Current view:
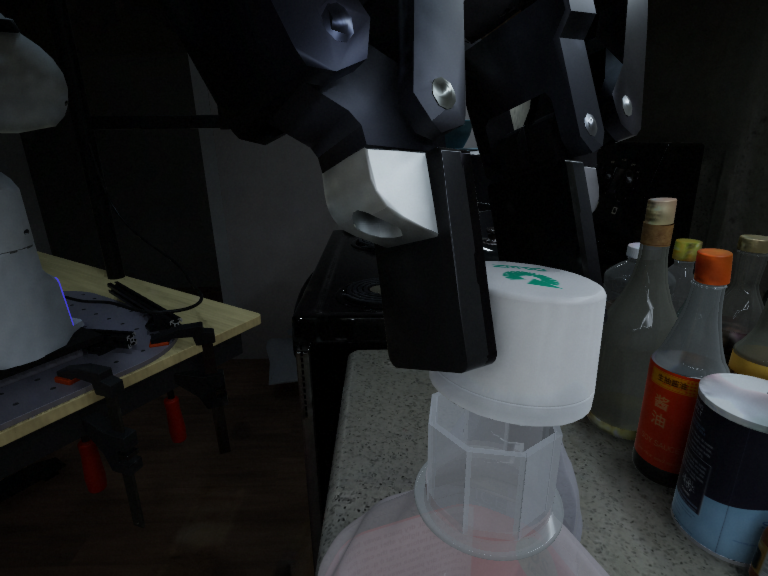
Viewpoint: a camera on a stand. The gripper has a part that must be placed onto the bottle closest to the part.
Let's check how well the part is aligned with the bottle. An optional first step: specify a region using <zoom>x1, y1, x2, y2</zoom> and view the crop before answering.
<zoom>350, 190, 680, 520</zoom>
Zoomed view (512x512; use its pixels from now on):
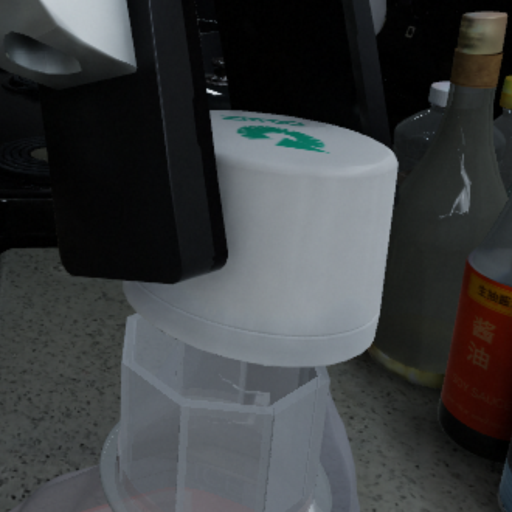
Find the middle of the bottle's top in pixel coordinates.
(221, 346)
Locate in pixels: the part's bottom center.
(242, 300)
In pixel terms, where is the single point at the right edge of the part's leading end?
(374, 324)
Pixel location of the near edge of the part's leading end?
(240, 364)
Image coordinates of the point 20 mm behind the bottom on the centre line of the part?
(264, 159)
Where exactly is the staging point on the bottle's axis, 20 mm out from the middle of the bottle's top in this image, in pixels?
(231, 210)
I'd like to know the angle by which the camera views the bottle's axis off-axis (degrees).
56.1°
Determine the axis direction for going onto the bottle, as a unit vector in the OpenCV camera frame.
[0.02, 0.94, 0.33]
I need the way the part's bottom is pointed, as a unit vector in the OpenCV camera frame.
[-0.07, 0.96, 0.27]
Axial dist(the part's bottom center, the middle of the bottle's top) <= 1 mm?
No
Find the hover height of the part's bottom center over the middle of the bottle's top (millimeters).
5.6 mm
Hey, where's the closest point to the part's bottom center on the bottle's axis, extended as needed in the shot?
(223, 310)
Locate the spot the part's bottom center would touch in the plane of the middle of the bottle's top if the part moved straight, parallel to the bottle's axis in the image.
(240, 336)
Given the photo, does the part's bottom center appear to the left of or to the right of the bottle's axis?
Right
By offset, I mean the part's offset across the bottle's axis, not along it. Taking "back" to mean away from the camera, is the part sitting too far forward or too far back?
too far back
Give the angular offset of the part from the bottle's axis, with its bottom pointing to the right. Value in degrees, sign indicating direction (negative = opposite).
-3.6
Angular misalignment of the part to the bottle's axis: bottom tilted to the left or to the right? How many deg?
Left, 3.6°
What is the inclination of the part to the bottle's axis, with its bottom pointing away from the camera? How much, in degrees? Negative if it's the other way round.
-4.8
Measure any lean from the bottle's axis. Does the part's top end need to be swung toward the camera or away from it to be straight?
The top end needs to be swung toward the camera.
